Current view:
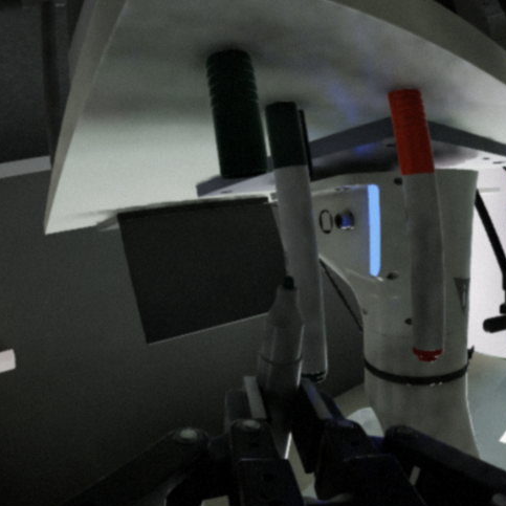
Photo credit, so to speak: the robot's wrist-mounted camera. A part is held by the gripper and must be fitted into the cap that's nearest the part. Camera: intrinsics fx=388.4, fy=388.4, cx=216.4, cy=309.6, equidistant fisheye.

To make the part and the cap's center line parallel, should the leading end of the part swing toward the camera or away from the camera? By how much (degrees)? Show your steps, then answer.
If it were straight, the part would be seen about 99° from end-on
It's seen about 109° from end-on
Its tail end leans 109 - 99 = 10° away from the camera, so its leading end points toward the camera
Answer: away, 10 degrees
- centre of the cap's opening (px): (245, 174)
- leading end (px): (289, 276)
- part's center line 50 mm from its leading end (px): (276, 397)
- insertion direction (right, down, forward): [-0.15, -0.97, -0.21]
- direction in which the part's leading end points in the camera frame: [0.02, -0.91, -0.41]
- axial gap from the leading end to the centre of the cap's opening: 35.6 mm
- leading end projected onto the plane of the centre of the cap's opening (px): (274, 171)
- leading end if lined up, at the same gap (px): (260, 280)
